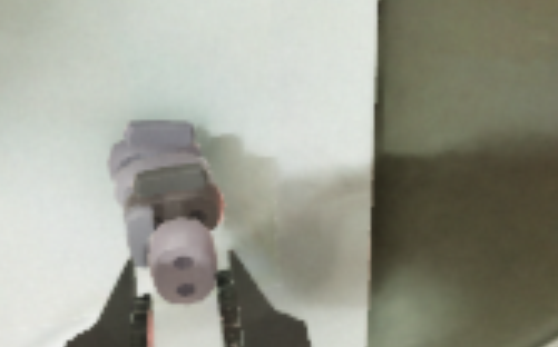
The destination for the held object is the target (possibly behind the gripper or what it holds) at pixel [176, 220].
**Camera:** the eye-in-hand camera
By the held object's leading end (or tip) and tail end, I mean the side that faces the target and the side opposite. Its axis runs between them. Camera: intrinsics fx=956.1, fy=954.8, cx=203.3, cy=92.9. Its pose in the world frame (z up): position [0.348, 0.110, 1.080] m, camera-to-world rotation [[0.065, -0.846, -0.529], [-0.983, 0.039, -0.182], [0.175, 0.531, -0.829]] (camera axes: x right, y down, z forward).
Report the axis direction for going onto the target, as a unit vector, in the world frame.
[0.00, 0.00, -1.00]

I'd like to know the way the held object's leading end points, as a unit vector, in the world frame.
[0.16, -0.09, -0.98]

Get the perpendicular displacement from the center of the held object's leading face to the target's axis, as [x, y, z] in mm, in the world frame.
[0.1, -0.2, 0.0]

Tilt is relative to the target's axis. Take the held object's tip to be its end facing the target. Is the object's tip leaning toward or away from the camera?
It's leaning toward the camera.

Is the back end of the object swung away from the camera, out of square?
Yes

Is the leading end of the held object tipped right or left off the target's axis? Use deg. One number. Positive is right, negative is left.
7.0

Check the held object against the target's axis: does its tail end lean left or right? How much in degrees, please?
Left, 7.0°
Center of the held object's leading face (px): (182,248)
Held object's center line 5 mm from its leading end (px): (183,267)
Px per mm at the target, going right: 4.7
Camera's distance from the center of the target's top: 20.7 cm
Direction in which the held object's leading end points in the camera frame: [-0.08, -0.66, 0.74]
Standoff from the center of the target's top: 0.88 cm
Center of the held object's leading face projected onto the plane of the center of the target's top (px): (175,221)
